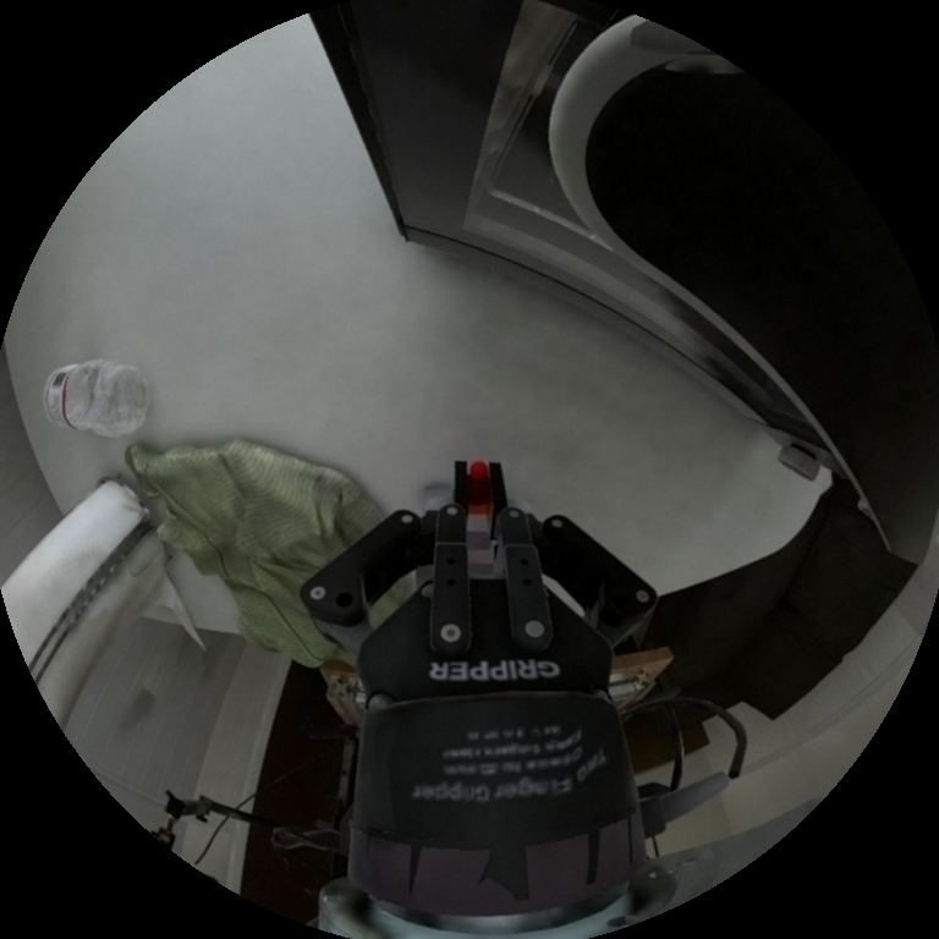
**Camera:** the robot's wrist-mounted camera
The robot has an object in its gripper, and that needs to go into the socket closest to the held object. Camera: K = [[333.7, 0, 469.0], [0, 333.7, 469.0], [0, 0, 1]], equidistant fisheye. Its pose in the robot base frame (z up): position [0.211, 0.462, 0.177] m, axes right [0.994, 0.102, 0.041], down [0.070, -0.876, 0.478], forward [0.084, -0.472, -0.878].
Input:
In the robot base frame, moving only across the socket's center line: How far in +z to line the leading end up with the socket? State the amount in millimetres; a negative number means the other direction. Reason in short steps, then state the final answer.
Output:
Move right ≈ 2.8 mm, along [0.99, 0.03, 0.12]
Move away from the camera ≈ -0.2 mm, along [0.12, 0.00, -0.99]
z: 2.8 × 0.12 + -0.2 × -0.99 = 0.5 mm
=> 0.5
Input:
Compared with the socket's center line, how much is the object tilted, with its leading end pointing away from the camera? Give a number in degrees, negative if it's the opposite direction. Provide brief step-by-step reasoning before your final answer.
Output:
Leading end at (474, 507)
30 mm back along its center line: (479, 463)
If it were straight, that would be at (479, 459)
The difference has a component of 3.1 px towards the camera
At about 0.88 px/mm, that's 3.1 / 0.88 = 3.5 mm
Its tail end leans asin(3.5 / 30) = 7° that way, so its leading end points away from the camera
=> 7
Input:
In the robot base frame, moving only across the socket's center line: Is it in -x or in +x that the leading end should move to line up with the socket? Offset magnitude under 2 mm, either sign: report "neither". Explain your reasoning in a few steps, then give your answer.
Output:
Move right ≈ 2.8 mm, along [0.99, 0.03, 0.12]
Move away from the camera ≈ -0.2 mm, along [0.12, 0.00, -0.99]
x: 2.8 × 0.99 + -0.2 × 0.12 = 2.7 mm
=> +x
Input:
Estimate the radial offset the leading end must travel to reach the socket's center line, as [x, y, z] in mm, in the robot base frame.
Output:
[2.8, 0.1, 0.5]
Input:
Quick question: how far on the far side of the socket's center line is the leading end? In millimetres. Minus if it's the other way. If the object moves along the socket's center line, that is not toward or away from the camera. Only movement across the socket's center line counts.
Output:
0.2
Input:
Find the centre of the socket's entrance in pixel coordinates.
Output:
(476, 540)
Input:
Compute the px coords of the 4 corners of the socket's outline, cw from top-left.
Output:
(459, 530), (491, 531), (494, 550), (460, 549)
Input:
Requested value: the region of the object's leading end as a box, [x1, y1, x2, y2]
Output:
[458, 498, 492, 517]
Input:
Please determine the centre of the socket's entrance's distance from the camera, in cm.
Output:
20.2 cm
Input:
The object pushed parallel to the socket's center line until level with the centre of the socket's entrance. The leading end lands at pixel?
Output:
(471, 539)
